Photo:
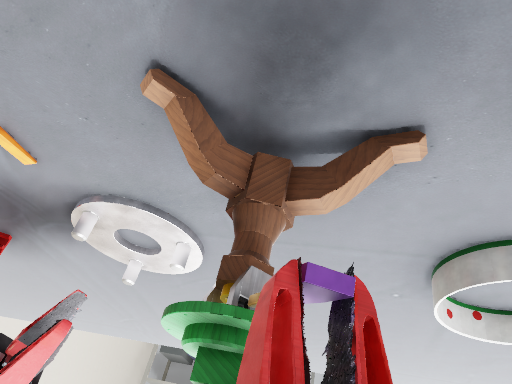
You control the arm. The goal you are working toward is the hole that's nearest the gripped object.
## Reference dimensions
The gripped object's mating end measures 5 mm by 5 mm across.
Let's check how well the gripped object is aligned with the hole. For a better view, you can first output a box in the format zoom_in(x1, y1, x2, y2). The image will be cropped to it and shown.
zoom_in(200, 250, 300, 350)
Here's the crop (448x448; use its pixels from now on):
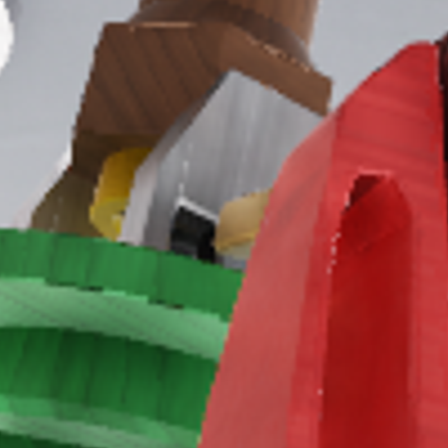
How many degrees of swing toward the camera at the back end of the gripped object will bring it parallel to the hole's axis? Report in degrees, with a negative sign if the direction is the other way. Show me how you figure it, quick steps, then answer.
Leading end at (230, 232)
10 mm back along its center line: (262, 223)
If it were straight, that would be at (290, 214)
The difference has a component of 26.2 px toward the camera
At about 7.96 px/mm, that's 26.2 / 7.96 = 3.3 mm
Its back end leans asin(3.3 / 10) = 19° that way, so its leading end points away from the camera
So: -19
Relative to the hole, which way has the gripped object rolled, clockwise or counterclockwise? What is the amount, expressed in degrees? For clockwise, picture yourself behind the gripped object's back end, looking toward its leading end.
counterclockwise, 4 deg
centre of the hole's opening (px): (197, 240)
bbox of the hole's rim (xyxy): [168, 203, 225, 278]
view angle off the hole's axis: 37 deg
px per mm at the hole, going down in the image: 9.9
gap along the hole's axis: 5.4 mm
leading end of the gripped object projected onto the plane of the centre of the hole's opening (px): (200, 241)
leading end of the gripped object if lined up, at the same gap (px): (227, 231)
